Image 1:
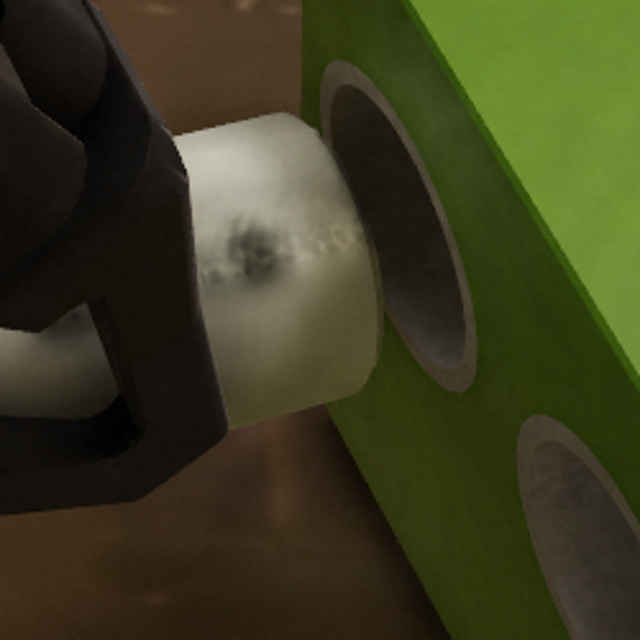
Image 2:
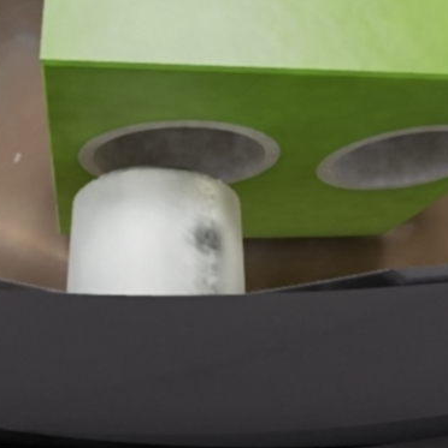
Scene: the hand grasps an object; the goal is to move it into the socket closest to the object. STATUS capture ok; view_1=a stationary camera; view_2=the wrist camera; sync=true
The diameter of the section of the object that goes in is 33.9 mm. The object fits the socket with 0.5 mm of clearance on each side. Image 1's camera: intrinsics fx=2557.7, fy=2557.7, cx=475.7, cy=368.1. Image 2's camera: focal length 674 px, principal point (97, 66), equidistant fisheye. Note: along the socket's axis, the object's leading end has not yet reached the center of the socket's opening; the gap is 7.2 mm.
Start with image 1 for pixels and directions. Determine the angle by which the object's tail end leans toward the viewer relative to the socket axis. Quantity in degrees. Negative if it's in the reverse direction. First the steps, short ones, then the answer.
If it were straight, the object would be seen about 76° from end-on
It's seen about 68° from end-on
Its tail end leans 76 - 68 = 8° toward the viewer, so its leading end points away from the viewer
So: 8
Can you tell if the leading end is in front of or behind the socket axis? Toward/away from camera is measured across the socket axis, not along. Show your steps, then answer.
Image 1: leading end at (323, 252), socket at (395, 228)
Image 2: leading end at (156, 202), socket at (179, 159)
Let g be the gap along the axis, d the offset away from image 1's camera, and s the offset downward in image 1
s ≈ -0.5 mm
In image 1 it looks 8.9 mm out along the axis: 0.96 g + 0.27 d = 8.9
In image 2 it looks -4.8 mm across the axis (right is positive): -0.61 d + 0.79 s = -4.8
Solving: g = 7.2 mm, d = 7.2 mm
So: Behind
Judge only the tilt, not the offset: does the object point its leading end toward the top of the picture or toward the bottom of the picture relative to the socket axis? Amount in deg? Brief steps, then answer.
Leading end at (323, 252)
30 mm back along its center line: (81, 314)
If it were straight, that would be at (83, 345)
The difference has a component of 29.4 px toward the top of the picture
At about 8.91 px/mm, that's 29.4 / 8.91 = 3.3 mm
Its tail end leans asin(3.3 / 30) = 6° that way, so its leading end points toward the bottom of the picture
So: 6° down
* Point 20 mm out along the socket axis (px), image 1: (236, 290)
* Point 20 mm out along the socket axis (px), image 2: (180, 257)
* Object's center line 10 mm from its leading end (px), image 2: (156, 246)
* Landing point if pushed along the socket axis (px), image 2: (156, 169)
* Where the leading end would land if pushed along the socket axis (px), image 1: (378, 230)
